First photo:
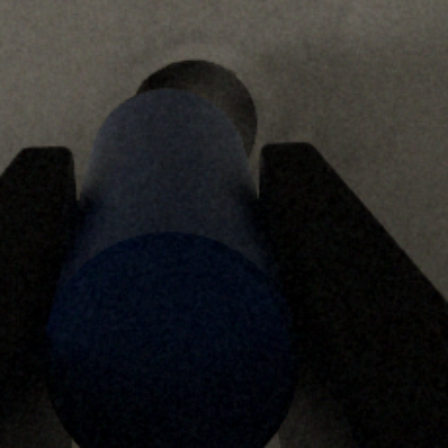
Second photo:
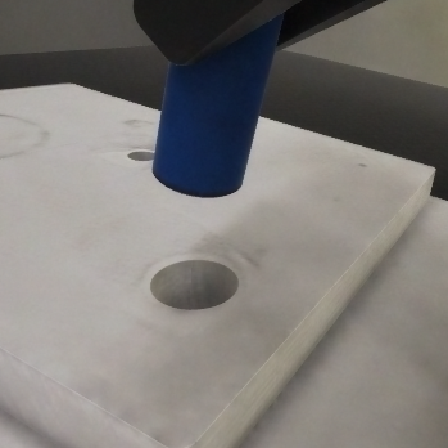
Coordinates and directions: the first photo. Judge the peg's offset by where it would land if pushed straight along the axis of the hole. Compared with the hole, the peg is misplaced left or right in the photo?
Left
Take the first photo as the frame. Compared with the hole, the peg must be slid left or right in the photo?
Right
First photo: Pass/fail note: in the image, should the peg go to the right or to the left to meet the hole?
To the right
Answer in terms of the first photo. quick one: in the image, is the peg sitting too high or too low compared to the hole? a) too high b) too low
b
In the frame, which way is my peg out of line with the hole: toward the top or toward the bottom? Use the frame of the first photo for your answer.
bottom
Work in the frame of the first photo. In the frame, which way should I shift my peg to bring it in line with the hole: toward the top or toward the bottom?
top
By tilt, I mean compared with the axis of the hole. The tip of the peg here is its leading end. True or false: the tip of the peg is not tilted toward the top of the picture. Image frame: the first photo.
False
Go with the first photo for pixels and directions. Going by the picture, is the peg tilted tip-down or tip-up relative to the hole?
tip-up
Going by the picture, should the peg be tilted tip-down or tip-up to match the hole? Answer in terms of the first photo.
tip-down
